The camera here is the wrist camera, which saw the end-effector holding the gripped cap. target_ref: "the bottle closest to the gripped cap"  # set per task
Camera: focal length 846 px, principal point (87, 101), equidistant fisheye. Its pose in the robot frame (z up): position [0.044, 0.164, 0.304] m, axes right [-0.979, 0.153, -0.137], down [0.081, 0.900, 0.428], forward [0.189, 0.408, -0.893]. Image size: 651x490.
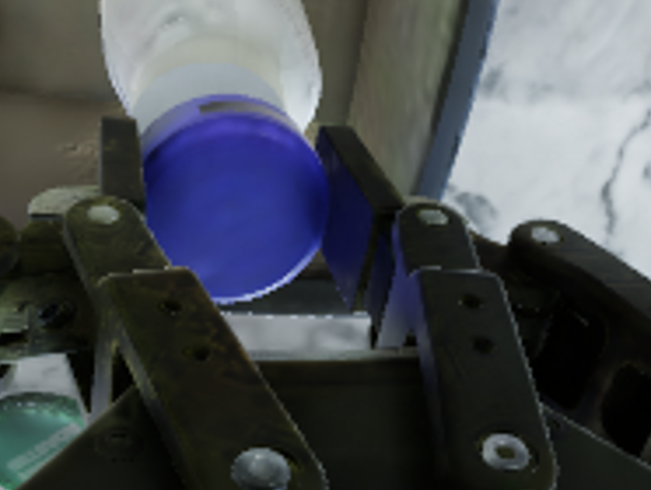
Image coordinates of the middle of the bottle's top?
(209, 136)
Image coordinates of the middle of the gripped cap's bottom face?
(219, 182)
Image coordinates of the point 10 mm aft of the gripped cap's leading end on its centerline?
(226, 203)
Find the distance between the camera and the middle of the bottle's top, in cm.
18.8 cm
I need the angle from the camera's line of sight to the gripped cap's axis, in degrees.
26
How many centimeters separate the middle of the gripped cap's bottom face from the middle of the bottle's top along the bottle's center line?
1.63 cm
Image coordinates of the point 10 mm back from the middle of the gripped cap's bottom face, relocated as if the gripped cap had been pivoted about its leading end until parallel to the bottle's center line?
(219, 208)
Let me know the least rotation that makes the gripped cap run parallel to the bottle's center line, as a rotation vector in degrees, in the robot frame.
[-6, 8, 0]
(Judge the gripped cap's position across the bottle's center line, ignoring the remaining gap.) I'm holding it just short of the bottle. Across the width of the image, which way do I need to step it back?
To the left.
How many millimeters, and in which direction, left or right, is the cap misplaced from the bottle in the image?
2.3 mm, right
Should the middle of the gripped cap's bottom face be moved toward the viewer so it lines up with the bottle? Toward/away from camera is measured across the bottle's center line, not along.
Yes
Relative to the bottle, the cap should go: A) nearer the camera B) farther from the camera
A
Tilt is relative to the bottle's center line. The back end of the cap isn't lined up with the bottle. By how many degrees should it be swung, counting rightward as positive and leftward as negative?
-8°
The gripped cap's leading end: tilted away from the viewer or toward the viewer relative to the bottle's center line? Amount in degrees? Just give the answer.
6° away
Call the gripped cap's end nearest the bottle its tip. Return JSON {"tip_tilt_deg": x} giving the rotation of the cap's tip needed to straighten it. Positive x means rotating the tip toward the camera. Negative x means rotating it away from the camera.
{"tip_tilt_deg": 6}
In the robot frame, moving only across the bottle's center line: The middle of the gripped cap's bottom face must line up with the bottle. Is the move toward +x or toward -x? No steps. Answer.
+x
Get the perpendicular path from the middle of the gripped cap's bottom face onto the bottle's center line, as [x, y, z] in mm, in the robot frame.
[2.0, -2.3, 0.0]
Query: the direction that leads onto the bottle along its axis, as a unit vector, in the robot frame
[0.00, 0.00, -1.00]
